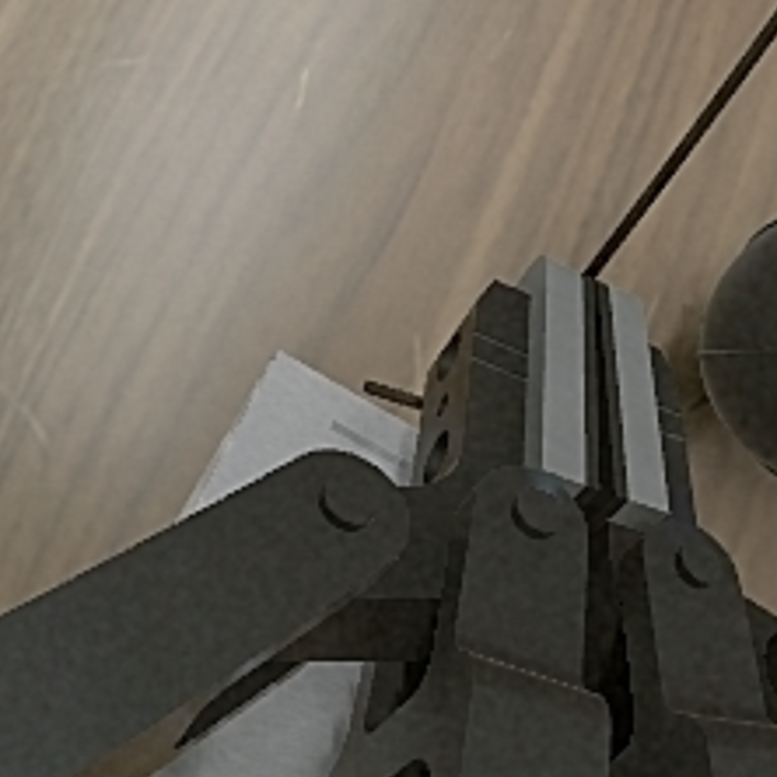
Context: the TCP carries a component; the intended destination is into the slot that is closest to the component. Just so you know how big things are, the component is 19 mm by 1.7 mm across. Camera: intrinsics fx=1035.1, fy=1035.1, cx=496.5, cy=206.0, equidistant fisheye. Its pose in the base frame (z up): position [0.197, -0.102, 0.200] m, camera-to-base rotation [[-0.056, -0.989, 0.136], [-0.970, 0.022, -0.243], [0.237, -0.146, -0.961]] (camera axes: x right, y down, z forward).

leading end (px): (420, 409)
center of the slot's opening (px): (390, 457)
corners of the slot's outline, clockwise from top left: (332, 419), (449, 484), (448, 493), (329, 428)
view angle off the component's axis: 47 degrees
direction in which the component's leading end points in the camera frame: [-0.47, 0.71, 0.52]
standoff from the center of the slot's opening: 8.0 mm
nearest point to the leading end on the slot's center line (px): (418, 418)
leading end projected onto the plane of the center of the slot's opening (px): (393, 448)
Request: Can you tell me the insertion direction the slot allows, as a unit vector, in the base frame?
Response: [-0.71, 0.46, -0.54]
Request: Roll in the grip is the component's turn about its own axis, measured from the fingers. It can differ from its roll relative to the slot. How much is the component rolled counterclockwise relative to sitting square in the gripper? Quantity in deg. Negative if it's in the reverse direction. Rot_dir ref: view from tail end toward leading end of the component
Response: 8
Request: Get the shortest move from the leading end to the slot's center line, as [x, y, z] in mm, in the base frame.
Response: [-1.1, 0.8, 2.0]
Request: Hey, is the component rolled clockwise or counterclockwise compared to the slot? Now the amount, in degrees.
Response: 16 degrees counterclockwise
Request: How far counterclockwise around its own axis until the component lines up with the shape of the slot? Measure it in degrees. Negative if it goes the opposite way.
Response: -16
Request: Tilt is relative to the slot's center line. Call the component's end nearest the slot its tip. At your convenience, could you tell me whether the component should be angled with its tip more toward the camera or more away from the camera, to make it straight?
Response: Toward
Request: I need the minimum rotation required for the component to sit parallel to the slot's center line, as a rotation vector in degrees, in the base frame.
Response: [8, 11, -2]
